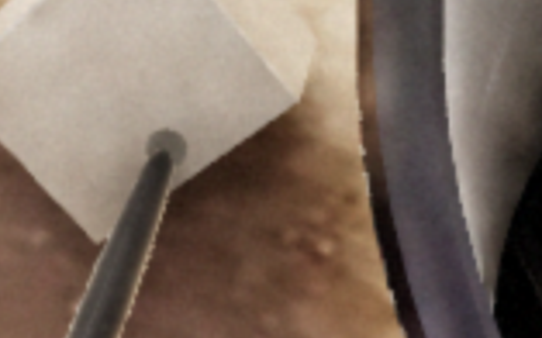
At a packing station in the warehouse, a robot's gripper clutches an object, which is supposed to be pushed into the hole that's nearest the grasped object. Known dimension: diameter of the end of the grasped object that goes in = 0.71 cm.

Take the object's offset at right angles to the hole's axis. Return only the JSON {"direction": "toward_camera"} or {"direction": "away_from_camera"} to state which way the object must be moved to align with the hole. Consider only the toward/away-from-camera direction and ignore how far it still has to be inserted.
{"direction": "toward_camera"}
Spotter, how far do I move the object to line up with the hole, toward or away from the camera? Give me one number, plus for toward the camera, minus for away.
+1.7 mm
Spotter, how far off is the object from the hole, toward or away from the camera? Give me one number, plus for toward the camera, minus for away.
-1.7 mm
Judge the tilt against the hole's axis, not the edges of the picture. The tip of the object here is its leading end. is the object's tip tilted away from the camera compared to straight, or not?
no
